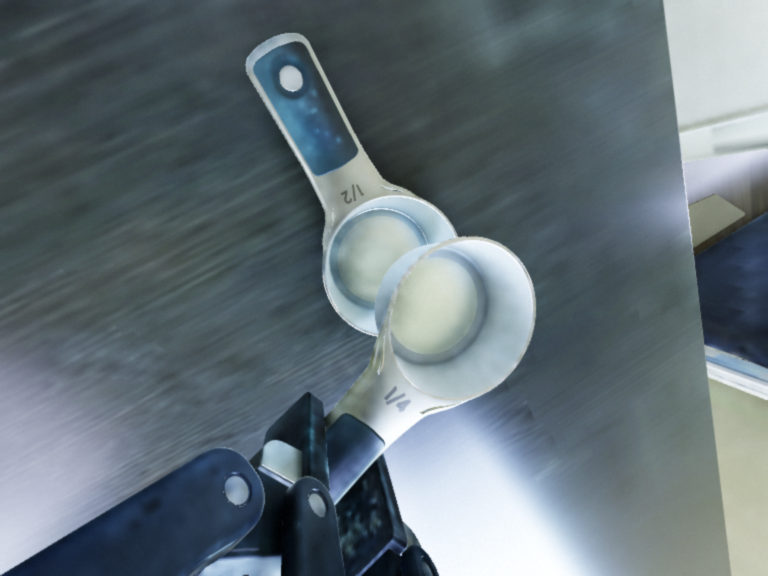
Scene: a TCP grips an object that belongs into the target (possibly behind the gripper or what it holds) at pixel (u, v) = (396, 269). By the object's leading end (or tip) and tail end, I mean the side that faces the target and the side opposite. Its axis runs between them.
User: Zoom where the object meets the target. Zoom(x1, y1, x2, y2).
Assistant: zoom(310, 130, 640, 460)
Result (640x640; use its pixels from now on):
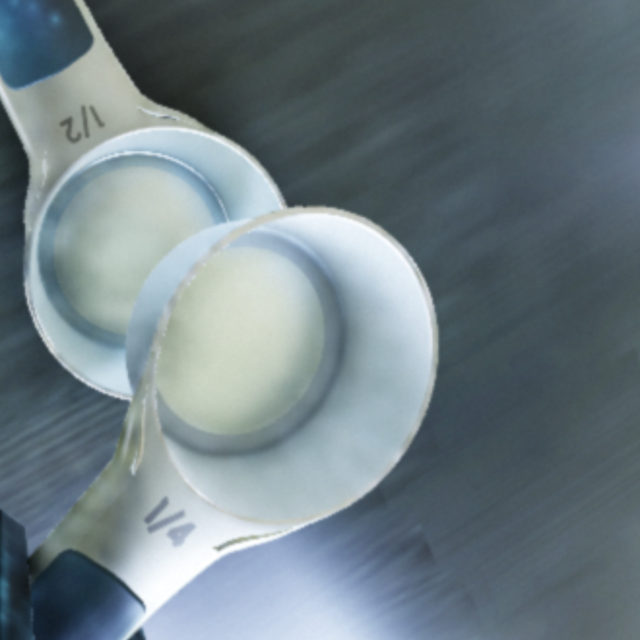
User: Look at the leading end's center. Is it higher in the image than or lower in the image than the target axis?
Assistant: lower
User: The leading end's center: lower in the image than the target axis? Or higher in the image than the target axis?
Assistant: lower
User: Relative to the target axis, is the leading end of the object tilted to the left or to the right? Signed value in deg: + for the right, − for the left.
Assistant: -3
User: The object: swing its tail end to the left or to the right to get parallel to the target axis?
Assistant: left
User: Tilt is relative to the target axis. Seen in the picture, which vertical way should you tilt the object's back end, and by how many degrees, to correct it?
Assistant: Down, 4°
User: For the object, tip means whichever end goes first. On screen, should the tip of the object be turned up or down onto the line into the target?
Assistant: up
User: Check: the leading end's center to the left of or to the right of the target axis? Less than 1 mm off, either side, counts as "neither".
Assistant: right
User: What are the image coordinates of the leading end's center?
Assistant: (239,342)
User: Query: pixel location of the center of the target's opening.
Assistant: (167,270)
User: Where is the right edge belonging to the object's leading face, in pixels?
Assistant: (342,333)
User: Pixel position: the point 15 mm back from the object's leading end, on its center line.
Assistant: (274,359)
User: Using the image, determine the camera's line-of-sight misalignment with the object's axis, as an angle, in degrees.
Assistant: 29
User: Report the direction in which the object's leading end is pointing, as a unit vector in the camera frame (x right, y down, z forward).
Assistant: [-0.29, -0.16, 0.95]
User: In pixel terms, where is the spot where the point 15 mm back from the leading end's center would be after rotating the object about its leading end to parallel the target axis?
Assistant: (270,364)
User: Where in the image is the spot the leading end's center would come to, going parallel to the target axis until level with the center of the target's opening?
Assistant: (201,314)
